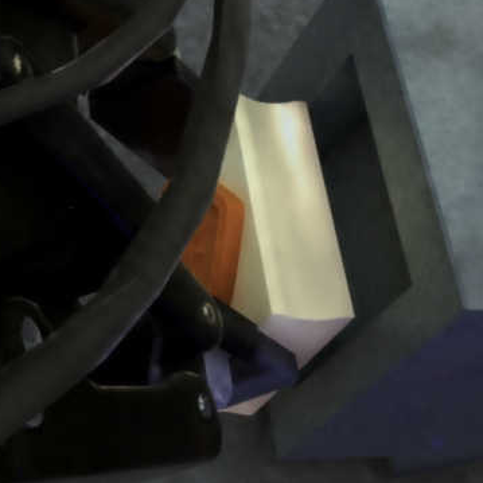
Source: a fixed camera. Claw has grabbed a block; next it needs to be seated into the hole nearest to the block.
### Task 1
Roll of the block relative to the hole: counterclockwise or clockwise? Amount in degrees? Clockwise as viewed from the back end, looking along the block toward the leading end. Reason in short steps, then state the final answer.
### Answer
Across its leading end, its midline runs from (260, 165) to (300, 370)
Matched to the hole, that would run from (261, 164) to (299, 371)
So it's rolled about 1° counterclockwise
Answer: counterclockwise, 1°
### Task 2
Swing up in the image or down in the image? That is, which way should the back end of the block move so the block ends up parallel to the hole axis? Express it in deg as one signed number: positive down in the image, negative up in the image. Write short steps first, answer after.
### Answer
Leading end at (279, 262)
20 mm back along its center line: (194, 257)
If it were straight, that would be at (194, 259)
The difference has a component of 1.7 px up in the image
At about 4.68 px/mm, that's 1.7 / 4.68 = 0.4 mm
Its back end leans asin(0.4 / 20) = 1° that way, so its leading end points down in the image
Answer: 1
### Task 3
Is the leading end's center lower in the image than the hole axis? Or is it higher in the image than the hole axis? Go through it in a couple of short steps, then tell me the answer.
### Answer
Leading end at (279, 262), hole at (321, 226)
Gap along the axis ≈ 2.3 mm
Pushed straight in, it lands at (288, 263)
Its miss has a component of 37.5 px down in the image
Scale that way ≈ 4.66 px/mm
Offset = 37.5 / 4.66 = 8.0 mm
Answer: lower
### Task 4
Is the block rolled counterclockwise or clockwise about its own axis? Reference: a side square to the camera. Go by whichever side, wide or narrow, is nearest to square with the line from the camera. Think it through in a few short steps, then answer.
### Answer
Across its leading end, its midline runs from (260, 165) to (300, 370)
Square to the camera, that would run from (285, 147) to (272, 379)
So it's rolled about 30° counterclockwise
Answer: counterclockwise
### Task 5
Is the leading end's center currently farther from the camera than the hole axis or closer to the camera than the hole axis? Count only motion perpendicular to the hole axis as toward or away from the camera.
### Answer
farther
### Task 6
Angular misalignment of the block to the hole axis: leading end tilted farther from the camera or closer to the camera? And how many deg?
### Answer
0°
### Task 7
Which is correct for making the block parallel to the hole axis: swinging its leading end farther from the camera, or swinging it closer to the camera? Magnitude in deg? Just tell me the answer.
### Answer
0°
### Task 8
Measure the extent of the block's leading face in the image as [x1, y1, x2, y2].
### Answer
[220, 101, 356, 415]
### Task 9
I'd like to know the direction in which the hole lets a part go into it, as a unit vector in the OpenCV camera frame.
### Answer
[0.94, 0.06, 0.34]
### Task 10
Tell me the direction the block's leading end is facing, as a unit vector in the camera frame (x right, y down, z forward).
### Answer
[0.94, 0.08, 0.34]
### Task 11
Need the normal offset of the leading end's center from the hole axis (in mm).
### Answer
16.7 mm
